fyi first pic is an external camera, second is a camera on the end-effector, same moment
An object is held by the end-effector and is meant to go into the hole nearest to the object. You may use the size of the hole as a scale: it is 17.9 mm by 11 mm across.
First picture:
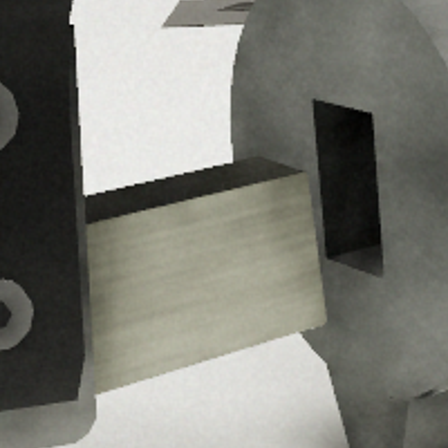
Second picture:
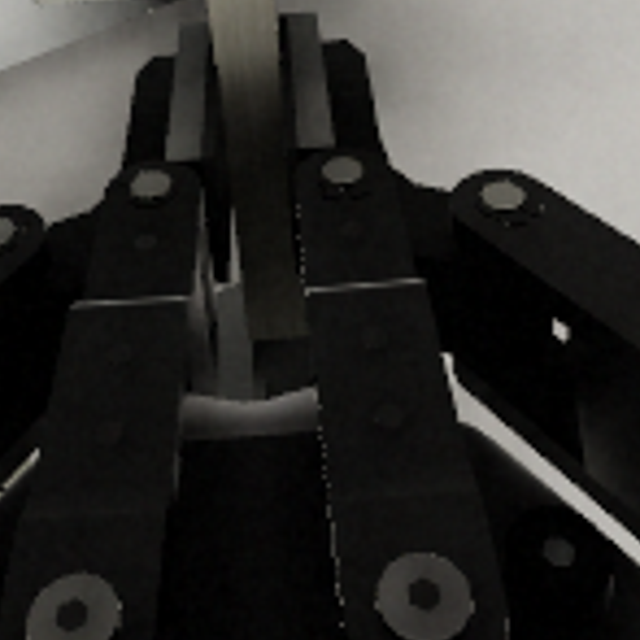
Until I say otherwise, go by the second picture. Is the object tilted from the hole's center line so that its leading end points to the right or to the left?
Left
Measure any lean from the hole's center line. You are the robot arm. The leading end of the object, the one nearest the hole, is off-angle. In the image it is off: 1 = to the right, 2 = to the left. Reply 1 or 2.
2
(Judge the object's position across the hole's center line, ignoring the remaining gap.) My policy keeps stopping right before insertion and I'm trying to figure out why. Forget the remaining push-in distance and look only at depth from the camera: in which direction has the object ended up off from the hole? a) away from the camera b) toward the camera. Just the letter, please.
a
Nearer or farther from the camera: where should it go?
nearer
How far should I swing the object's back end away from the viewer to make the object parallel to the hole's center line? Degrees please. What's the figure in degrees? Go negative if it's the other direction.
-2.1
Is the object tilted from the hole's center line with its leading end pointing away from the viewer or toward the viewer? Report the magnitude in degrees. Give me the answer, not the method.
2.1° toward
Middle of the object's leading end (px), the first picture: [295, 239]
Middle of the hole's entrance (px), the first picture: [348, 189]
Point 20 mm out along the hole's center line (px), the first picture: [185, 225]
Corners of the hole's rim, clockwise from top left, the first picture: [311, 98], [372, 113], [384, 279], [326, 258]
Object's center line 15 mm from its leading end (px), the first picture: [167, 274]
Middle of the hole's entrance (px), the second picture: [285, 361]
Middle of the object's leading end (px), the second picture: [278, 308]
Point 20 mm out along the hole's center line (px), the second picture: [265, 259]
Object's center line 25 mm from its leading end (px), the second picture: [262, 174]
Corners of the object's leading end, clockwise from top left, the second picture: [249, 281], [305, 276], [309, 338], [248, 343]
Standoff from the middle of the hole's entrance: 7.3 mm
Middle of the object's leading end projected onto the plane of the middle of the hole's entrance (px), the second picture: [285, 344]
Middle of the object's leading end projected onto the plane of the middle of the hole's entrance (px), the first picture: [350, 225]
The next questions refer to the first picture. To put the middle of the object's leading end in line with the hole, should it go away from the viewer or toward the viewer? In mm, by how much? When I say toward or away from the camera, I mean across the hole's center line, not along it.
1.3 mm toward
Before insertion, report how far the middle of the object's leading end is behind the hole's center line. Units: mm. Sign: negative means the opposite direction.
+1.3
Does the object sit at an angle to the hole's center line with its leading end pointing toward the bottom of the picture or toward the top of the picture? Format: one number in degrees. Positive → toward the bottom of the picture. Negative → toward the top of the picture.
-1.2
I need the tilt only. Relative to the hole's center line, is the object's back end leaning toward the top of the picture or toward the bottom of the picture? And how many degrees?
1.2° down
